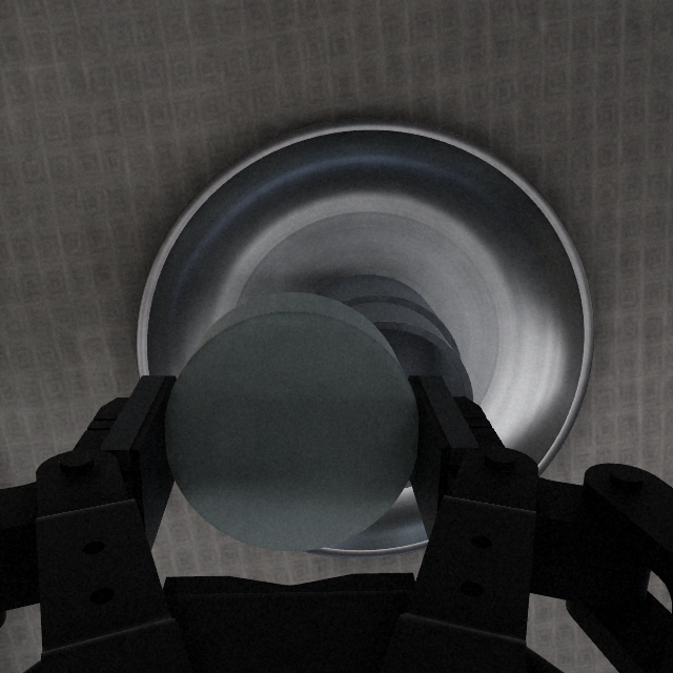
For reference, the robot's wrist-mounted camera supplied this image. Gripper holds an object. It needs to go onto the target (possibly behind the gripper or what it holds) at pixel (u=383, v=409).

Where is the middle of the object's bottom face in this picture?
(293, 402)
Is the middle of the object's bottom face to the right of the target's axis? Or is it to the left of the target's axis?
Left
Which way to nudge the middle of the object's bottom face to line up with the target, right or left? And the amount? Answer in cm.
2.1 cm right
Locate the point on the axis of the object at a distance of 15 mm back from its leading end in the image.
(293, 425)
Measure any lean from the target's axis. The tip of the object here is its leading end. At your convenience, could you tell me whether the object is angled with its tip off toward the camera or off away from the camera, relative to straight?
Away
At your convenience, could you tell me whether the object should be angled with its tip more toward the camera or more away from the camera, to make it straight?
Toward
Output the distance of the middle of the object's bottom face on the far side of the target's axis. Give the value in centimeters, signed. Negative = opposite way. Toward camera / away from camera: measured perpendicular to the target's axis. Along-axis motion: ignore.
-0.9
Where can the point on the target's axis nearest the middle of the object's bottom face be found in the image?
(387, 423)
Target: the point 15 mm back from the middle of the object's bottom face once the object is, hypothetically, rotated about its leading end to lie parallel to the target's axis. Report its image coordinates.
(292, 427)
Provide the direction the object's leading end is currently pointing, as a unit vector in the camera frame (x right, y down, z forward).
[-0.05, -0.24, 0.97]
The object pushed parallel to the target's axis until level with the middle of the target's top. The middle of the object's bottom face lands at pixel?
(294, 389)
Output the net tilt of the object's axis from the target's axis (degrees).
1.8
